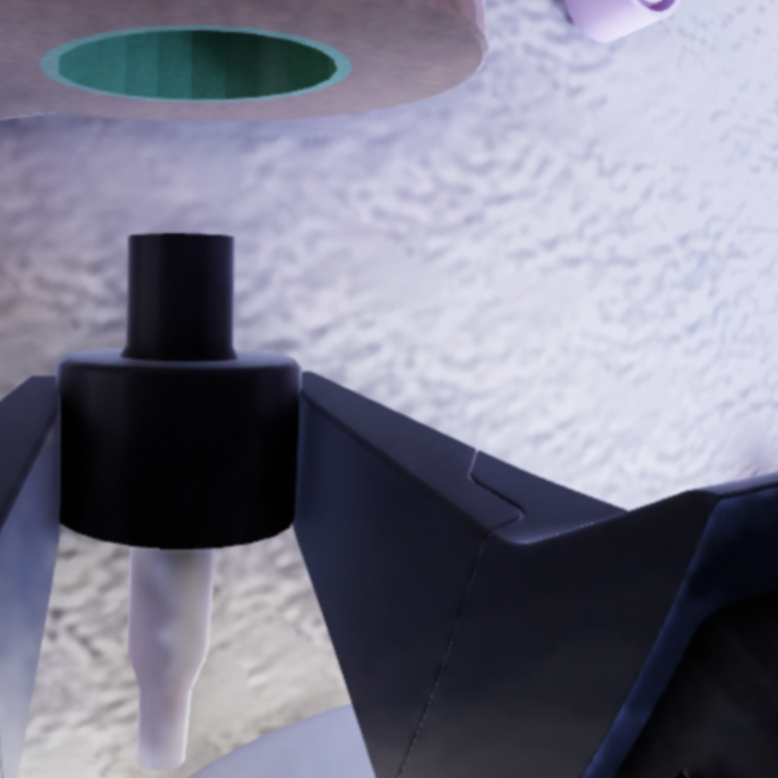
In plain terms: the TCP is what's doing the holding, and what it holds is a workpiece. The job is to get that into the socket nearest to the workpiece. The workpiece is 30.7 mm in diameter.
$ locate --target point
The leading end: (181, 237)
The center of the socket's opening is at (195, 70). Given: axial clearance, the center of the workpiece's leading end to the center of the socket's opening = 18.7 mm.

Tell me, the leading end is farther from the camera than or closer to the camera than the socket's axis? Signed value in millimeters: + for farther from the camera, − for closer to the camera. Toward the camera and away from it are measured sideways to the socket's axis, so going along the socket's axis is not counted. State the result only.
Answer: 10.2
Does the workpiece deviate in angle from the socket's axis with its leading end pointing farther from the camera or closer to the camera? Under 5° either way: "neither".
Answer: neither
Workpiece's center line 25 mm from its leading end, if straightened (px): (175, 435)
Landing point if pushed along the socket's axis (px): (182, 89)
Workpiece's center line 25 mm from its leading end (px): (177, 435)
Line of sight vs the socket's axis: 76.0°
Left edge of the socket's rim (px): (56, 70)
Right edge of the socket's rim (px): (335, 73)
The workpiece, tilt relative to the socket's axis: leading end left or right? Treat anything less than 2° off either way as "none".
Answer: none
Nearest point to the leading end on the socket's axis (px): (194, 233)
